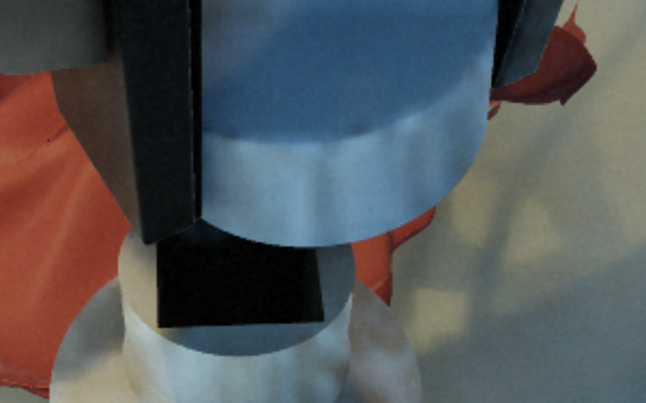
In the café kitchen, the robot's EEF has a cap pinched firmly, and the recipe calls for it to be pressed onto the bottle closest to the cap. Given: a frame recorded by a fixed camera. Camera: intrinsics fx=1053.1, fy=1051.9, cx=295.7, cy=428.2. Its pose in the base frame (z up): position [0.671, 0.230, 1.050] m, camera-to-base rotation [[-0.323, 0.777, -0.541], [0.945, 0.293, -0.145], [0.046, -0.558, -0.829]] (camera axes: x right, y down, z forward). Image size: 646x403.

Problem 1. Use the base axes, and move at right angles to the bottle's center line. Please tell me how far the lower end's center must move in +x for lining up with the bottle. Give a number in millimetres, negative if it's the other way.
7
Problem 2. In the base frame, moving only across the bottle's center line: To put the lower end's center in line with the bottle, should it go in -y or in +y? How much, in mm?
7 mm -y
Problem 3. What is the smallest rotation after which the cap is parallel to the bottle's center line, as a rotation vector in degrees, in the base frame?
[-5, -8, 0]
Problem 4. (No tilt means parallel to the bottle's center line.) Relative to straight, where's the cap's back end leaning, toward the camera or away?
It's leaning toward the camera.
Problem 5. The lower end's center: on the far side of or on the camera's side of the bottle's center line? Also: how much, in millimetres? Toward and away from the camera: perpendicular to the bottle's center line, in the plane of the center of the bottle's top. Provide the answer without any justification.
4 mm to the far side
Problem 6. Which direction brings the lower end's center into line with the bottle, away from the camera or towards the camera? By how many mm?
4 mm towards
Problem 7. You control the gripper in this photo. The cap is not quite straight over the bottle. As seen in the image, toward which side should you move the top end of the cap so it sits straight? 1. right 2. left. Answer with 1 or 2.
1
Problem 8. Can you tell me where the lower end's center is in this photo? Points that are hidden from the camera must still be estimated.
(316, 110)
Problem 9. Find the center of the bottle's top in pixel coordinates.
(237, 263)
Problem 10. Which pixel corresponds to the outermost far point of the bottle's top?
(242, 180)
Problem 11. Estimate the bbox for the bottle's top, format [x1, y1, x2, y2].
[117, 180, 355, 357]
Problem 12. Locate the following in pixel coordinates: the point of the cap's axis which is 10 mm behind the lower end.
(309, 43)
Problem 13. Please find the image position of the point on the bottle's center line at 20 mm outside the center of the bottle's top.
(237, 143)
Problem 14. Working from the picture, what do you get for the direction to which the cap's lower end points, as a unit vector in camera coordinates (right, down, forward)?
[0.09, 0.47, 0.88]
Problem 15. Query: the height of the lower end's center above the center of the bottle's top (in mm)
22
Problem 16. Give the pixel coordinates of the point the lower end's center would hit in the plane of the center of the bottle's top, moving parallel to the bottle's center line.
(306, 242)
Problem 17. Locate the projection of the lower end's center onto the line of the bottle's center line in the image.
(237, 132)
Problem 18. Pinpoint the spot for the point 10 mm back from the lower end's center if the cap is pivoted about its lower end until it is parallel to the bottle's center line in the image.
(321, 36)
